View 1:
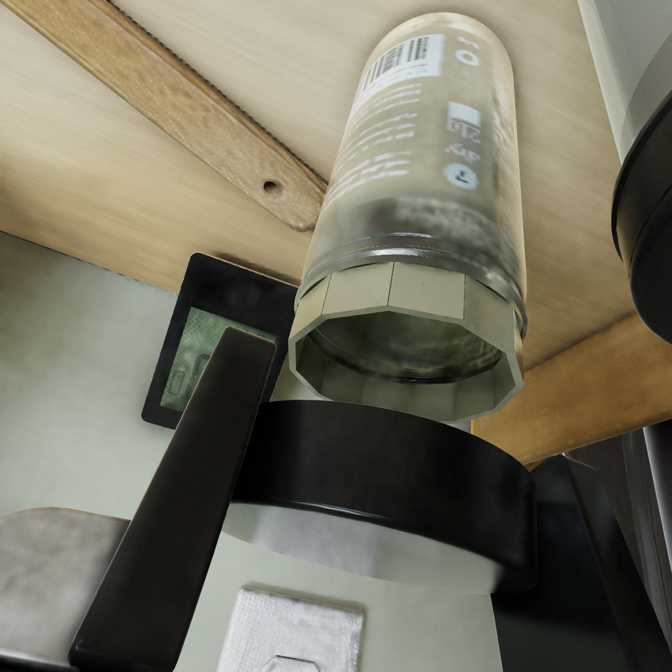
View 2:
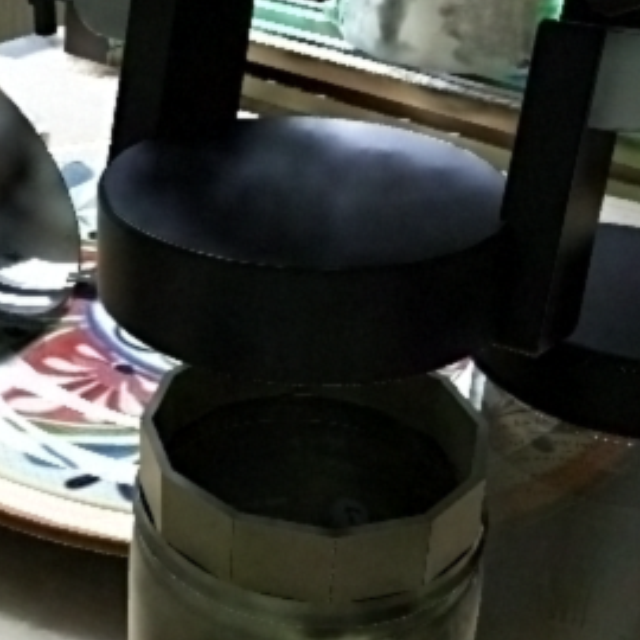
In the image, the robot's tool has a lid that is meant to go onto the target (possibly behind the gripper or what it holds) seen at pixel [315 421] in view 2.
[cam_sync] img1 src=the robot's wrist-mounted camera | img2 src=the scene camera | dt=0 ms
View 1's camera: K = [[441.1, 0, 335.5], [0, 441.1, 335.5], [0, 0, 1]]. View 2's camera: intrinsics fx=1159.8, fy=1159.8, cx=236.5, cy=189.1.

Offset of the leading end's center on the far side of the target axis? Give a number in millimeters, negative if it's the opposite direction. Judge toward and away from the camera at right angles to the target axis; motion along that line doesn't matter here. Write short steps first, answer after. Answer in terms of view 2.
View 2: leading end at (303, 279), target at (315, 421)
View 1: leading end at (369, 470), target at (398, 377)
Let g be the gap along the axis, d the offset away from view 2's camera, and s the offset to the right in view 2
s ≈ -3.0 mm
In view 2 it looks 17.0 mm out along the axis: 0.83 g + 0.56 d + 0.01 s = 17.0
In view 1 it looks 16.1 mm out along the axis: 0.88 g - 0.48 d = 16.1
Solving: g = 19.3 mm, d = 1.8 mm
Answer: +1.8
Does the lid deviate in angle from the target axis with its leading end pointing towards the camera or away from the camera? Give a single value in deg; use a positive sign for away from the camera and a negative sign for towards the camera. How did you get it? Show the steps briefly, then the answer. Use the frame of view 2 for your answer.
If it were straight, the lid would be seen about 63° from end-on
It's seen about 64° from end-on
Its tail end leans 64 - 63 = 1° away from the camera, so its leading end points towards the camera
Answer: -1
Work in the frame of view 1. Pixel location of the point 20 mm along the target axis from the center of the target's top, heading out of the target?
(386, 480)
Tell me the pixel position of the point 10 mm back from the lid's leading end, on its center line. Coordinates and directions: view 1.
(358, 533)
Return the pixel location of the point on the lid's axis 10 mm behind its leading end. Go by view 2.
(306, 204)
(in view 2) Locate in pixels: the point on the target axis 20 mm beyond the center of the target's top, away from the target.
(327, 283)
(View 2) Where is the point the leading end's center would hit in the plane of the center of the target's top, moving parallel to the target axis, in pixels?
(293, 411)
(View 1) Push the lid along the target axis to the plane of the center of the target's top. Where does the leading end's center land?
(383, 370)
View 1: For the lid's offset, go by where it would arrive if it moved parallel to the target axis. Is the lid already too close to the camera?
Yes
